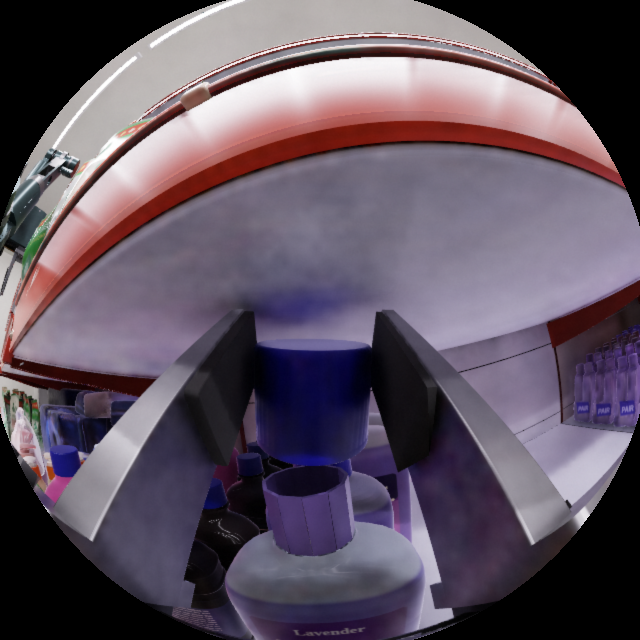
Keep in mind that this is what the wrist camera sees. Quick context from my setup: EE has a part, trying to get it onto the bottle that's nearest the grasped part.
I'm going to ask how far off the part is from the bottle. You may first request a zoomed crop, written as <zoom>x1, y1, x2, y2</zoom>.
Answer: <zoom>200, 290, 460, 550</zoom>
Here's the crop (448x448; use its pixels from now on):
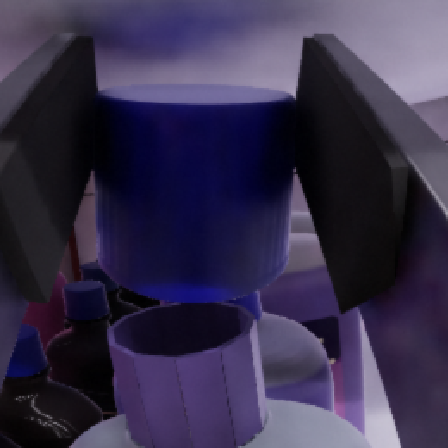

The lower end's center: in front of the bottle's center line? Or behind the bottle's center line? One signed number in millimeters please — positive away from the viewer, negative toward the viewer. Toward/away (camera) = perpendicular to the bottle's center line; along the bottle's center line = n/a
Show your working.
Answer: Lower end at (192, 249), bottle at (179, 326)
Gap along the axis ≈ 19.0 mm
Pushed straight on, it lands at (204, 330)
Its miss has a component of 7.5 px toward the viewer
Scale that way ≈ 1.73 px/mm
Offset = 7.5 / 1.73 = 4.3 mm
=> -4.3

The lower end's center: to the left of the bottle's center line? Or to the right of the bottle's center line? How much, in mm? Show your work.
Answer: Lower end at (192, 249), bottle at (179, 326)
Gap along the axis ≈ 19.0 mm
Pushed straight on, it lands at (204, 330)
Its miss has a component of 24.3 px to the right
Scale that way ≈ 4.63 px/mm
Offset = 24.3 / 4.63 = 5.2 mm
=> Right, 5.2 mm

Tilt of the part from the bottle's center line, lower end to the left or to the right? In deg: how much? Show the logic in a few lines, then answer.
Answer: Lower end at (192, 249)
30 mm back along its center line: (194, 107)
If it were straight, that would be at (174, 108)
The difference has a component of 17.3 px to the right
At about 5.0 px/mm, that's 17.3 / 5.0 = 3.5 mm
Its rear end leans asin(3.5 / 30) = 7° that way, so its lower end points to the left
=> Left, 7 degrees

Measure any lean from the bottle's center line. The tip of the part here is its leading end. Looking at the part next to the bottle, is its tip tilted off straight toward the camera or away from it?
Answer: Its tip is tilted off away from the camera.

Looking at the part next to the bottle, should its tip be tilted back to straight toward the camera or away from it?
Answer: Its tip should be tilted back toward the camera.
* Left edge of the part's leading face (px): (97, 248)
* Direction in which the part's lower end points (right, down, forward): [-0.02, 1.00, 0.00]
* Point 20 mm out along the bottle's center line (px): (166, 244)
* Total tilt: 18 degrees
